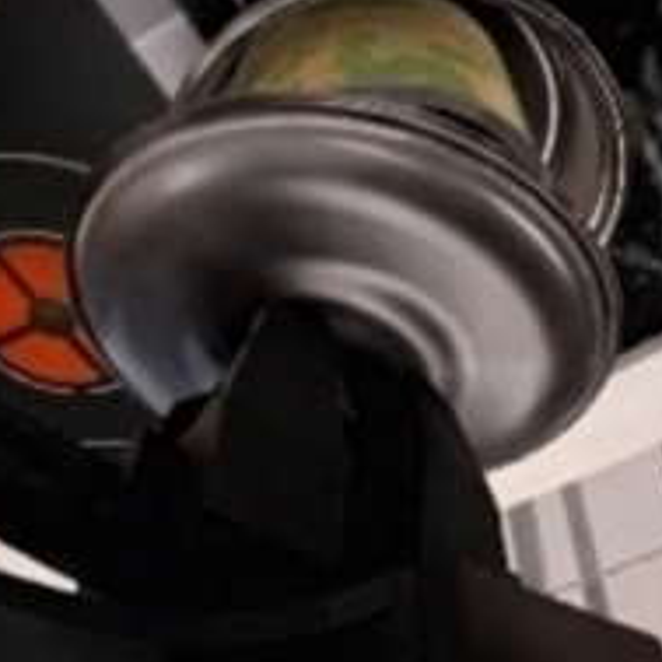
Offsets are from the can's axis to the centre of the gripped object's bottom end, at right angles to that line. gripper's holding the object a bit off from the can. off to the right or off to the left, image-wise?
to the left
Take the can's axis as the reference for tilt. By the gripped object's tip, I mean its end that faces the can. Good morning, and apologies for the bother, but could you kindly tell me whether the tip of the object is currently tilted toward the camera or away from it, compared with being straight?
Toward
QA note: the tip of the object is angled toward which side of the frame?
Right
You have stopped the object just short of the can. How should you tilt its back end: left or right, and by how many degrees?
Right, 9°
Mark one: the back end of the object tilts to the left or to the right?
left
